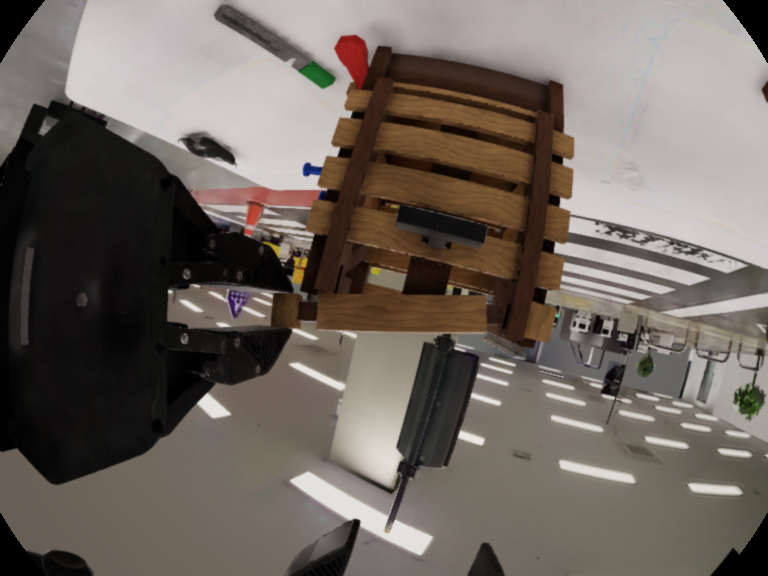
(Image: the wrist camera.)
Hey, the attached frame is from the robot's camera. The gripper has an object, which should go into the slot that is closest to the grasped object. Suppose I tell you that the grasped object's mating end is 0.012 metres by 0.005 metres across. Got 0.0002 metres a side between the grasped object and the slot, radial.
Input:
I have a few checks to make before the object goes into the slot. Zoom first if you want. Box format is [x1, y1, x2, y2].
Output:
[420, 270, 520, 370]
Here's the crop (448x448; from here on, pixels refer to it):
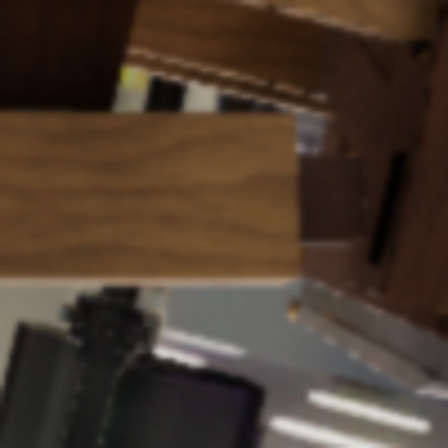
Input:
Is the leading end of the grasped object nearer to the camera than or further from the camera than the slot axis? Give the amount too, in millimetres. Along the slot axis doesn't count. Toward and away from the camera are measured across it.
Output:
Can't tell exactly from this view: probably between 6.0 mm nearer and 4.0 mm further. A closer look or another angle would help.
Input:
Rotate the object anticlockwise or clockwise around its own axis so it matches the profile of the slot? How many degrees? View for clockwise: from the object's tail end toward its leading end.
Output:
10° clockwise
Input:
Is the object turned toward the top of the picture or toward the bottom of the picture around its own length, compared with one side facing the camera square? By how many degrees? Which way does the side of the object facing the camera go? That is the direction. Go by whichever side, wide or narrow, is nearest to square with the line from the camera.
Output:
8° up
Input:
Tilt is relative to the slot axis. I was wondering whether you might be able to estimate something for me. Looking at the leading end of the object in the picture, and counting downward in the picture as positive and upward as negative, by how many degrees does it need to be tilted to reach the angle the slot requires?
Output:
+13°
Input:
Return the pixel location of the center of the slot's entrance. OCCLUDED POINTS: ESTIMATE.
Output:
(387, 208)
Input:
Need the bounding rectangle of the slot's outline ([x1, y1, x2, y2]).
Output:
[369, 155, 405, 262]
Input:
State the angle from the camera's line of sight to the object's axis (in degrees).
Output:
74
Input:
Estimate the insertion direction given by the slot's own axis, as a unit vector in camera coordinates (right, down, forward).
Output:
[0.96, 0.24, -0.13]
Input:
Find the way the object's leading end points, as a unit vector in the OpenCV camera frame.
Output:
[0.99, 0.01, -0.11]
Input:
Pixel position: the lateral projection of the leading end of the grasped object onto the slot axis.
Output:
(363, 202)
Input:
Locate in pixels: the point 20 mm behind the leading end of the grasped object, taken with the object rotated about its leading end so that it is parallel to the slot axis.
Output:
(224, 165)
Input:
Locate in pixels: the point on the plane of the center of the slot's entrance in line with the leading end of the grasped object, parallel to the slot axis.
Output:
(388, 205)
